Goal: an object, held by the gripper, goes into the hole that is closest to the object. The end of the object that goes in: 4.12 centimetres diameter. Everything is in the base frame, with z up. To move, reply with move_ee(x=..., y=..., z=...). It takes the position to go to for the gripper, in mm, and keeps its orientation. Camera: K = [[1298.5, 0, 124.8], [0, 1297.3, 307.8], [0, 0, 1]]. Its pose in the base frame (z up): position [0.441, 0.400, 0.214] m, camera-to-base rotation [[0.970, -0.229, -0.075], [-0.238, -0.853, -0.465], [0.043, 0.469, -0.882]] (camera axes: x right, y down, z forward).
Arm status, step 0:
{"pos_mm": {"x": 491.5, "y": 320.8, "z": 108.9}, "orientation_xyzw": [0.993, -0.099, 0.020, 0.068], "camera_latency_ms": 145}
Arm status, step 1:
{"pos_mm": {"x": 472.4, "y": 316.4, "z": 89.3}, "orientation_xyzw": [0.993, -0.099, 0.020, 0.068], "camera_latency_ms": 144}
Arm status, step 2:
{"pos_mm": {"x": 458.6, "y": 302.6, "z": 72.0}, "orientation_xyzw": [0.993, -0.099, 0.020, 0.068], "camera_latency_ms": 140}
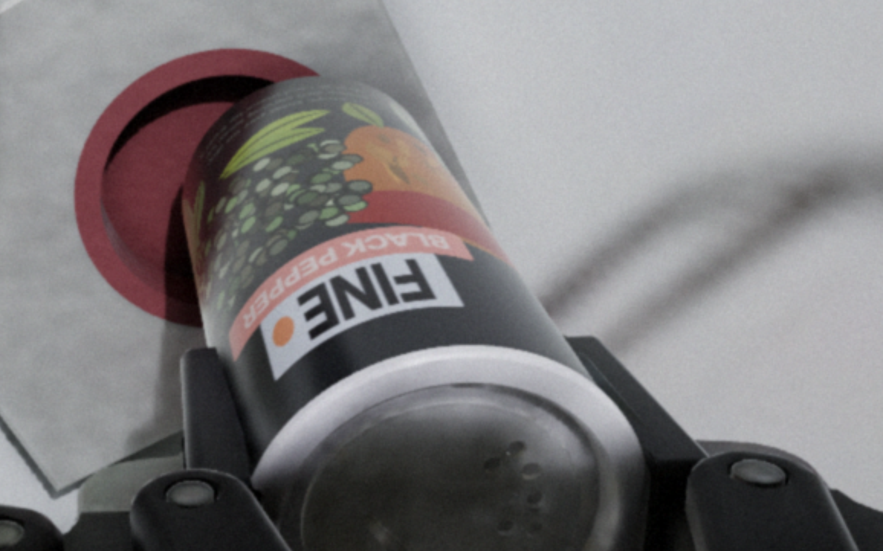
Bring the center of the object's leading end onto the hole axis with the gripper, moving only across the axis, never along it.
move_ee(x=445.7, y=303.5, z=72.0)
